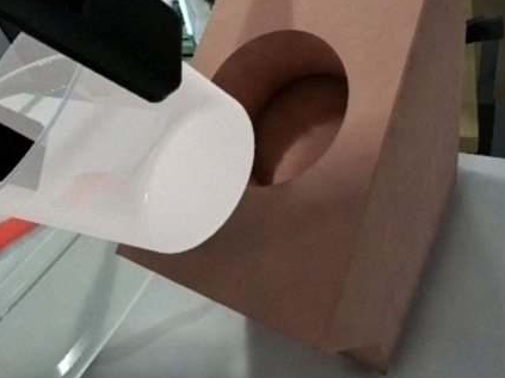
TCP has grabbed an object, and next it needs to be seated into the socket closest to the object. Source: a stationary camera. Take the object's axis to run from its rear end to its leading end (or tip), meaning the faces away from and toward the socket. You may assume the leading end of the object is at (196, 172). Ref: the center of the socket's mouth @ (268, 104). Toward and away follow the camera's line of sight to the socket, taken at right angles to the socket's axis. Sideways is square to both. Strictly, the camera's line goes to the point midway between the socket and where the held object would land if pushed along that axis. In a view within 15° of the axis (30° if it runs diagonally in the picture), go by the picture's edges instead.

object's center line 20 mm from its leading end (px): (135, 143)
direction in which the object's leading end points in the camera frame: [0.60, 0.41, 0.68]
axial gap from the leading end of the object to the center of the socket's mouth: 6 mm
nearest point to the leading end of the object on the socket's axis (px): (257, 95)
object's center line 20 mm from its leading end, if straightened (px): (144, 151)
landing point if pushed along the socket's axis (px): (210, 178)
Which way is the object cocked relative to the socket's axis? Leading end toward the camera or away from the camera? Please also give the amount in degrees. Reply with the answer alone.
13° toward
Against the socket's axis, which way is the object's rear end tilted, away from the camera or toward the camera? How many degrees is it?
13° away
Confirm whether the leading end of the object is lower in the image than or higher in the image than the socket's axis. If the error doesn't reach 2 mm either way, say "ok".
lower
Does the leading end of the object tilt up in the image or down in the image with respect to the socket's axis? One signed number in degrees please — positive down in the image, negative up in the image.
0
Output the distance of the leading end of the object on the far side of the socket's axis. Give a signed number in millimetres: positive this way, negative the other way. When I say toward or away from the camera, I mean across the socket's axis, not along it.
4
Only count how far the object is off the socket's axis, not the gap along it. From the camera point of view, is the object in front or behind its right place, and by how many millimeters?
Behind, 4 mm
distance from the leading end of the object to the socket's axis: 26 mm
